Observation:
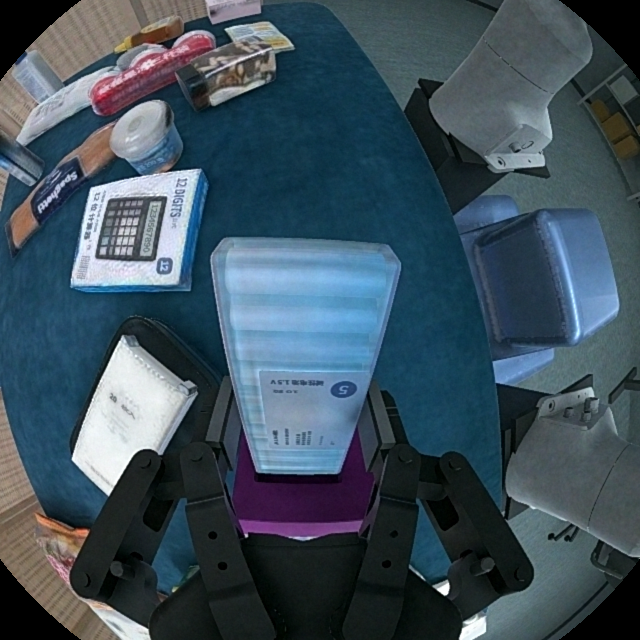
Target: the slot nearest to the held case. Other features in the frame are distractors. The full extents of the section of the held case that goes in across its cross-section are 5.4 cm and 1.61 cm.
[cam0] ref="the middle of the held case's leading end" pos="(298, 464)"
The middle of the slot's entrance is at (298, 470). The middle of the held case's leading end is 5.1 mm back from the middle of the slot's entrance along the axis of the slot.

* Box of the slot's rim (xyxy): [253, 456, 342, 483]
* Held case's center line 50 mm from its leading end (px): (299, 427)
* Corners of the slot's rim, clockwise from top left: (256, 456), (339, 458), (342, 483), (253, 481)
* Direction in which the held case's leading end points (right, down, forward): [-0.07, 0.80, 0.60]
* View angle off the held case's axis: 23°
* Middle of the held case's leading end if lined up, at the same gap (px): (298, 467)
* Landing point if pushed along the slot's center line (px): (298, 467)
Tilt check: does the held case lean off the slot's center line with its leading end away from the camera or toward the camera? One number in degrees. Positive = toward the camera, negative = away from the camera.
-6
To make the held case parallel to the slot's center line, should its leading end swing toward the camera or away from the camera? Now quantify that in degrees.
Toward, 6°
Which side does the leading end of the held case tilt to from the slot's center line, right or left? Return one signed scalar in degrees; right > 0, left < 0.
0
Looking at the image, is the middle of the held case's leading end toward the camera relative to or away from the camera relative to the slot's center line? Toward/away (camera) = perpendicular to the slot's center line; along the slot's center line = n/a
Away
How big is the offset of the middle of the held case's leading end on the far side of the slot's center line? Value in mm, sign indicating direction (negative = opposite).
2
